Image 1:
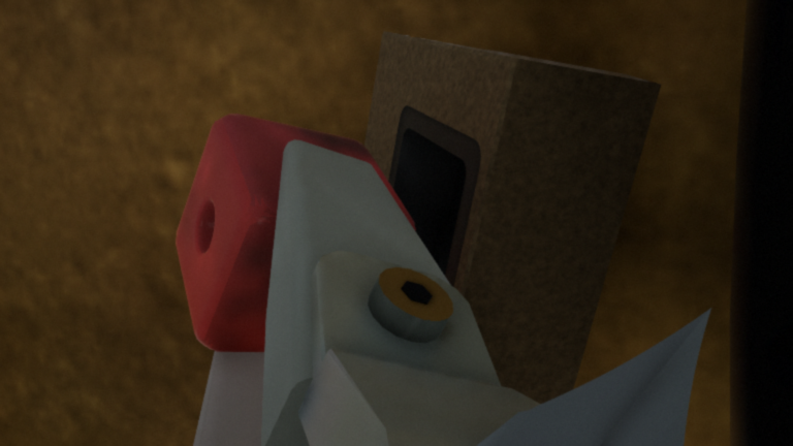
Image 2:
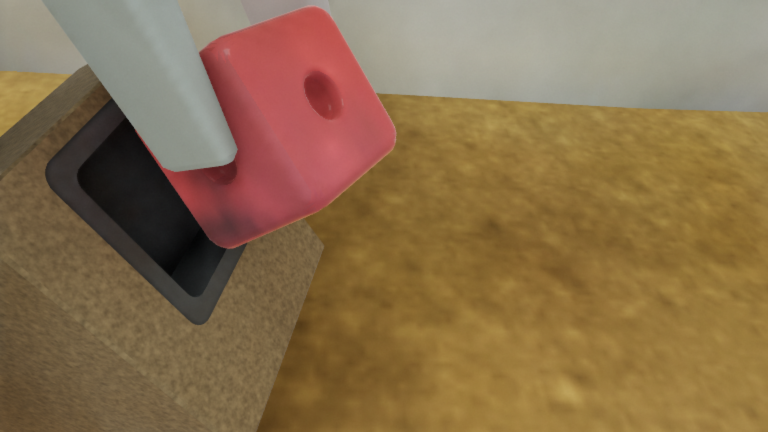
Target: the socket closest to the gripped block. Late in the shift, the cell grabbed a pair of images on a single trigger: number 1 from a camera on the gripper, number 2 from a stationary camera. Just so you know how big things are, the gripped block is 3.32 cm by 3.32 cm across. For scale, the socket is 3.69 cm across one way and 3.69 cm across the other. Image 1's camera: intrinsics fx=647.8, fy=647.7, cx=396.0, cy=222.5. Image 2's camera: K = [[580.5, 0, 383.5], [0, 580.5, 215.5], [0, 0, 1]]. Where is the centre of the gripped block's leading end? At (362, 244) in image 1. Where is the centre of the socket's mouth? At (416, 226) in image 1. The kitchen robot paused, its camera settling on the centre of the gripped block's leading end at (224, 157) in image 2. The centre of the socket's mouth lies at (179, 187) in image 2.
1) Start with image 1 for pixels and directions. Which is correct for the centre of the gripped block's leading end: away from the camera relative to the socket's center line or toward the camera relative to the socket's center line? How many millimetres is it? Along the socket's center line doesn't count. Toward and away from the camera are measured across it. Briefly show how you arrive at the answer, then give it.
Image 1: leading end at (362, 244), socket at (416, 226)
Image 2: leading end at (224, 157), socket at (179, 187)
Let g be the gap along the axis, d the offset away from image 1's camera, and s the offset downward in image 1
s ≈ 4.7 mm
In image 1 it looks 11.0 mm out along the axis: 0.93 g + 0.37 d - 0.01 s = 11.0
In image 2 it looks -3.0 mm across the axis (down is positive): 0.7 d - 0.71 s = -3.0
Solving: g = 11.7 mm, d = 0.5 mm
Final answer: away, 0.5 mm
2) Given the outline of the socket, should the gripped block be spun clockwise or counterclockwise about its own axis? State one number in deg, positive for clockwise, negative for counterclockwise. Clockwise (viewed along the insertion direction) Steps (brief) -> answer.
Across its leading end, its midline runs from (333, 301) to (394, 182)
Matched to the socket, that would run from (341, 314) to (383, 171)
So it's rolled about 18° clockwise
Final answer: -18
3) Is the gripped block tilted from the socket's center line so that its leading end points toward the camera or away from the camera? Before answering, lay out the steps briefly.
If it were straight, the gripped block would be seen about 73° from end-on
It's seen about 60° from end-on
Its back end leans 73 - 60 = 13° toward the camera, so its leading end points away from the camera
Final answer: away
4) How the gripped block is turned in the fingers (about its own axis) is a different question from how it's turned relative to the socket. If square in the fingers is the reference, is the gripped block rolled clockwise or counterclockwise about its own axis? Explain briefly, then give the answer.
Across its leading end, its midline runs from (333, 301) to (394, 182)
Square in the fingers, that would run from (334, 303) to (393, 180)
So it's rolled about 2° clockwise
Final answer: clockwise
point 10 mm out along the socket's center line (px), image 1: (372, 222)
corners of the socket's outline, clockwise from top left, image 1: (405, 125), (468, 163), (430, 345), (378, 272)
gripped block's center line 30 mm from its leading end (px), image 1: (221, 228)
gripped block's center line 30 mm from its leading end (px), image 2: (314, 101)
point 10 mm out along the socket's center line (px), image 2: (212, 175)
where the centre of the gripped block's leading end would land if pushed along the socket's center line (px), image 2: (185, 171)
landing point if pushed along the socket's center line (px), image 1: (414, 248)
